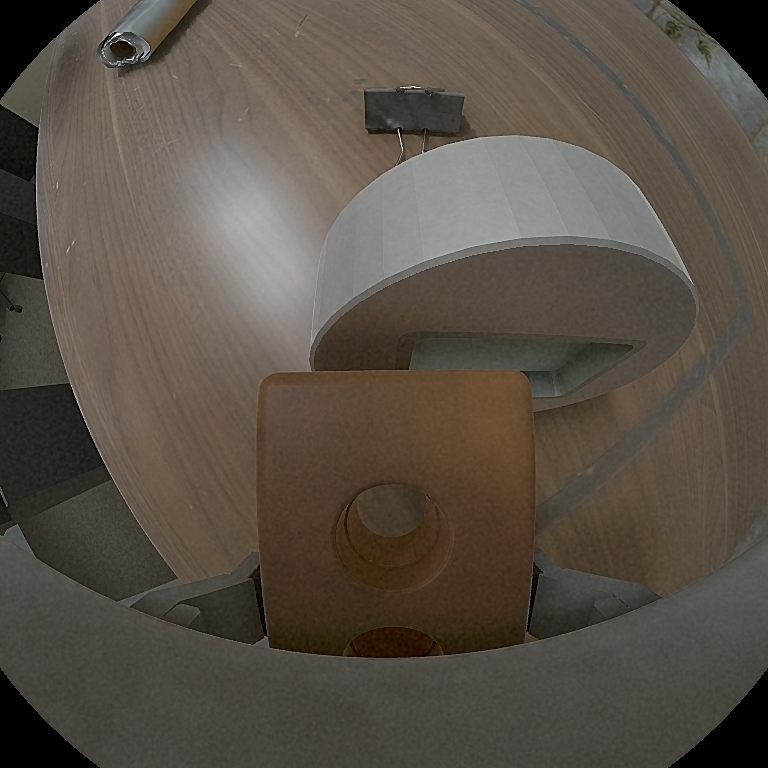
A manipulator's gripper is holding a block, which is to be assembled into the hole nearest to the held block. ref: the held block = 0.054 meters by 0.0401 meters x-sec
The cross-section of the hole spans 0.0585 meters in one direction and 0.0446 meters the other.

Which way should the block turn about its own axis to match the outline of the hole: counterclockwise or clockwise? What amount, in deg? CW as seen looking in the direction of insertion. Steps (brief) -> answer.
Across its leading end, its midline runs from [289, 388] to [498, 385]
Matched to the hole, that would run from [288, 387] to [497, 386]
So it's rolled about 2° counterclockwise
=> clockwise, 2 deg
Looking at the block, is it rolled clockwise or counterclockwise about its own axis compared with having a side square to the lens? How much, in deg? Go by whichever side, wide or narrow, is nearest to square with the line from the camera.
clockwise, 1 deg
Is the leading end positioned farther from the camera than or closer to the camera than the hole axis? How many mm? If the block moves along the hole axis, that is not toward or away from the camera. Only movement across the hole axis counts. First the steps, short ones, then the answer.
Leading end at [394, 387], hole at [511, 375]
Gap along the axis ≈ 5.0 mm
Pushed straight in, it lands at [393, 367]
Its miss has a component of 19.1 px closer to the camera
Scale that way ≈ 1.35 px/mm
Offset = 19.1 / 1.35 = 14.1 mm
=> closer, 14.1 mm
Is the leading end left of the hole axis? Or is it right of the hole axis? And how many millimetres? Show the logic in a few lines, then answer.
Leading end at [394, 387], hole at [511, 375]
Gap along the axis ≈ 5.0 mm
Pushed straight in, it lands at [393, 367]
Its miss has a component of 116.8 px left
Scale that way ≈ 3.82 px/mm
Offset = 116.8 / 3.82 = 30.6 mm
=> left, 30.6 mm
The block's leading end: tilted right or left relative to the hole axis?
right
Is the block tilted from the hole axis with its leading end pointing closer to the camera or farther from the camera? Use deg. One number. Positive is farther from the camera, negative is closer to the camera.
-8
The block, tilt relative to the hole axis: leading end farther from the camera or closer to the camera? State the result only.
closer
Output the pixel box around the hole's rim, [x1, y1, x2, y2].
[402, 337, 637, 399]
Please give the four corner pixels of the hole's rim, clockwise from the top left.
[415, 337], [637, 345], [560, 396], [402, 399]
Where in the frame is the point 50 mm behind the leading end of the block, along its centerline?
[396, 588]
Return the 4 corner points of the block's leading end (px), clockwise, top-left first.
[260, 370], [528, 366], [478, 397], [308, 400]
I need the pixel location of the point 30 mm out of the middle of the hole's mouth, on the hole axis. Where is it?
[522, 484]
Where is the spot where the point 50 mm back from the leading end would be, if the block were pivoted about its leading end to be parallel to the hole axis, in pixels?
[398, 598]
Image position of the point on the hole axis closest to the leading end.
[513, 392]
